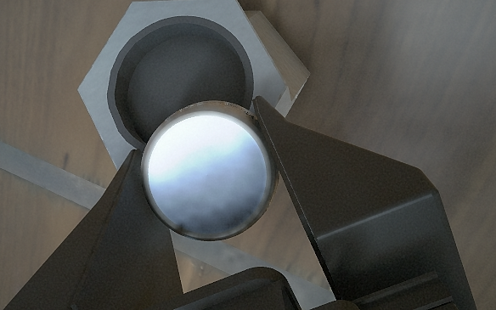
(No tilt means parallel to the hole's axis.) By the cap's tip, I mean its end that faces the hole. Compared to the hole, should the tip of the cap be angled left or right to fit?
Right.

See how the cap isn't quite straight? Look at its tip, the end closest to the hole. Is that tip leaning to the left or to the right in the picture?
Left

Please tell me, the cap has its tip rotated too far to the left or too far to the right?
Too far to the left.

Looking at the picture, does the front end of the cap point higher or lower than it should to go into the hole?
higher

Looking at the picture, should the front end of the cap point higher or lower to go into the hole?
lower

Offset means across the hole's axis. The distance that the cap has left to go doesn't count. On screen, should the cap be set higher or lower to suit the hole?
higher

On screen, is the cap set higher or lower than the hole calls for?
lower

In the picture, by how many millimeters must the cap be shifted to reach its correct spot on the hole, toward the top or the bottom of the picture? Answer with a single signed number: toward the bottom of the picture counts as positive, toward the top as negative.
-27.7 mm

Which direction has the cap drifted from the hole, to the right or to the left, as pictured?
It has drifted to the right.
